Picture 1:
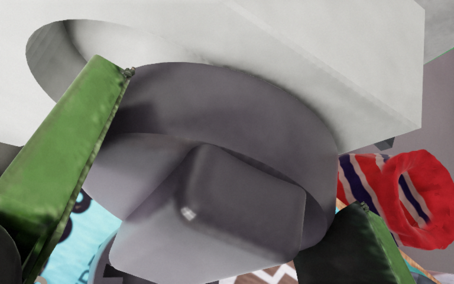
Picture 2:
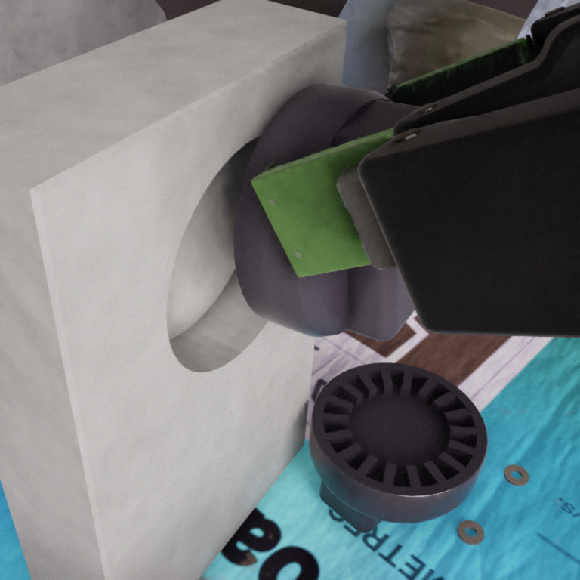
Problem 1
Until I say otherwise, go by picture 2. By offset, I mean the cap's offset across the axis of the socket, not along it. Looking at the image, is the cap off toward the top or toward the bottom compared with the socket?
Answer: It's off toward the top of the image.

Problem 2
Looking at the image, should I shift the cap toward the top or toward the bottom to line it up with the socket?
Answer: Shift it toward the bottom of the image.

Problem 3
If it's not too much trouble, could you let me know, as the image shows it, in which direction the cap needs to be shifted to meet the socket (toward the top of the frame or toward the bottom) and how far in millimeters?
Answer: Toward the bottom of the frame, 16.9 mm

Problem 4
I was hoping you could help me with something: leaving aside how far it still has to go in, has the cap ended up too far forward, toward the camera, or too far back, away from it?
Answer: back

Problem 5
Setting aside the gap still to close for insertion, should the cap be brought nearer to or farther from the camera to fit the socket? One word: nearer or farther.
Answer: nearer

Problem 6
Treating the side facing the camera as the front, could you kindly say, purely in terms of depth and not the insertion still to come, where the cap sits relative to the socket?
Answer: Behind it

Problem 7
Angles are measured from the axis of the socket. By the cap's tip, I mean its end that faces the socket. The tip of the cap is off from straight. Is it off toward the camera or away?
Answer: away

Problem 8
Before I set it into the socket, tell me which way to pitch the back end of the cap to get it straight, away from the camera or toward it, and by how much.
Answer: Away from the camera by 5.9°

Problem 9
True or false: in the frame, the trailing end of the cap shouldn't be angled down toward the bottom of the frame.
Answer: False

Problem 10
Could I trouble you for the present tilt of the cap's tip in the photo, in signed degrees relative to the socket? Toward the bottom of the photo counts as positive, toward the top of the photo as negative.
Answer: +4.9°
